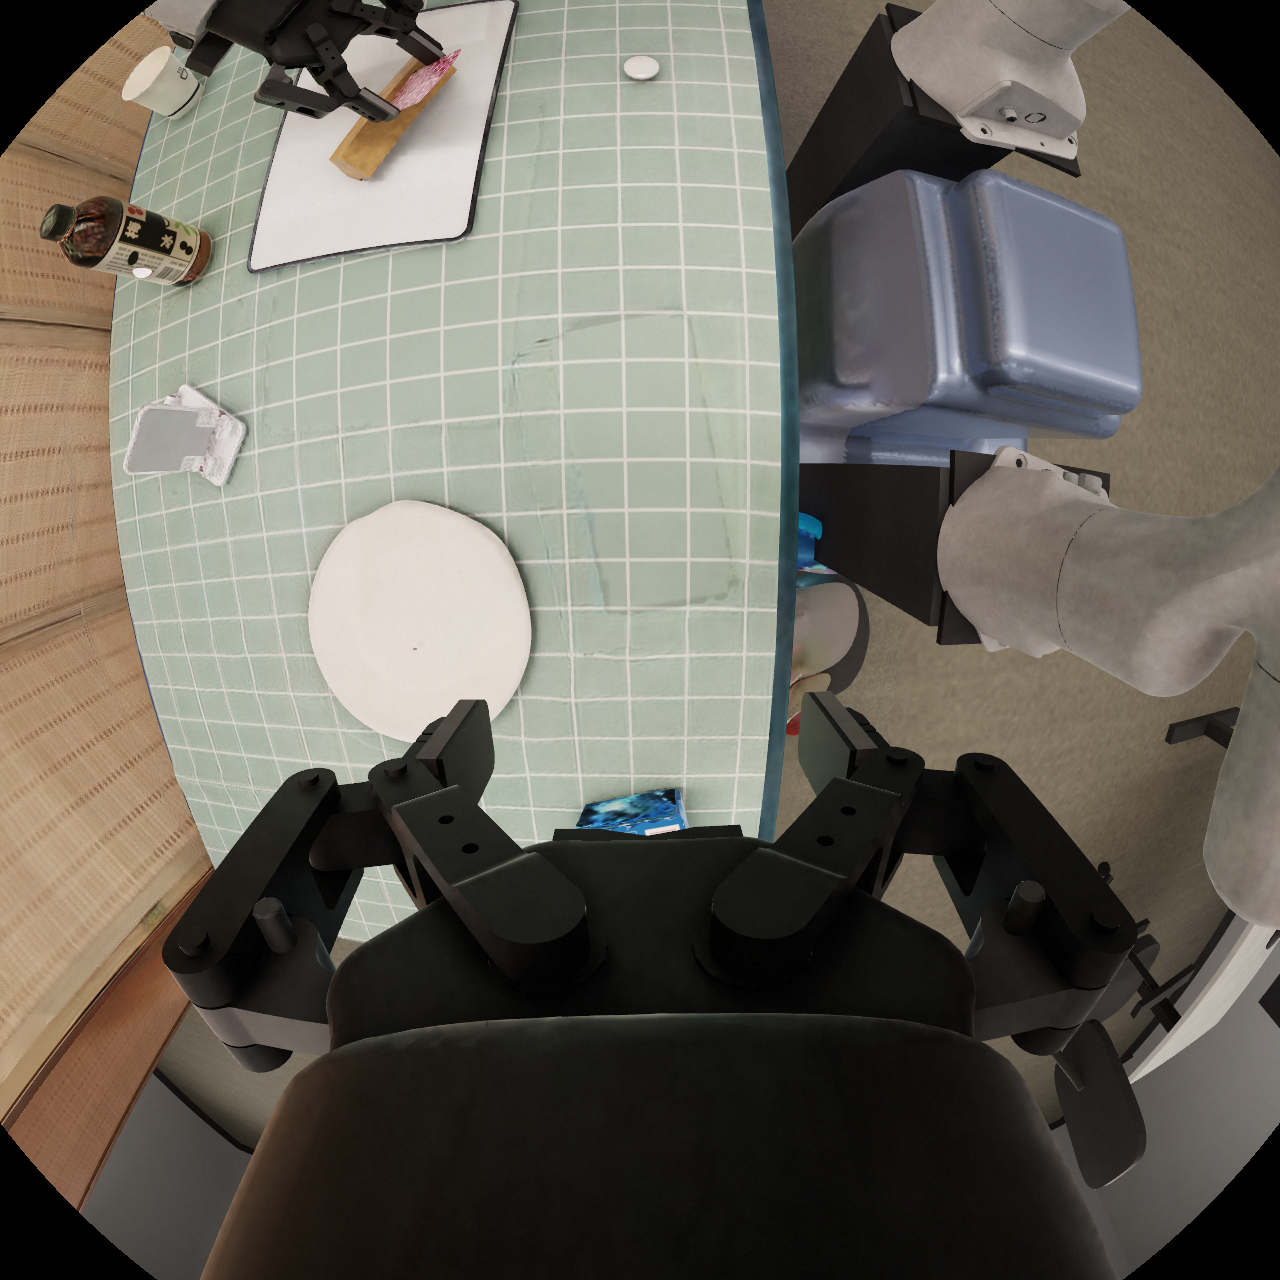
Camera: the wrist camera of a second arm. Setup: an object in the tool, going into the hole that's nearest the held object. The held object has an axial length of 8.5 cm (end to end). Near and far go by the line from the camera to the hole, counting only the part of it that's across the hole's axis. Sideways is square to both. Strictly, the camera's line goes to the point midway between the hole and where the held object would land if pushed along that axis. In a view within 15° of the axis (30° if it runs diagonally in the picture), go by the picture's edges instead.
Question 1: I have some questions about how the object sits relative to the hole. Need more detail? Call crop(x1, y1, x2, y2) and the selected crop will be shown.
crop(330, 40, 470, 180)
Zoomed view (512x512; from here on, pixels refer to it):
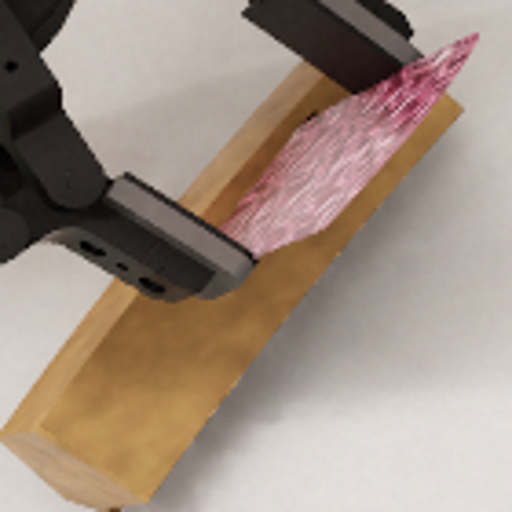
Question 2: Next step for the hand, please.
Swing the object's tail end 6.7° toward the bottom of the picture and 2.6° away from the viewer, pivoting on its leading end. Move the object 2 mm toward the top of the picture and 6 mm away from the viewer. Then guide it straight in.
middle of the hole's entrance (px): (245, 202)
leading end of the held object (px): (227, 215)
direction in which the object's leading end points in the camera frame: [-0.72, -0.53, 0.45]
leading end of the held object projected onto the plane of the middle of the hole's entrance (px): (221, 216)
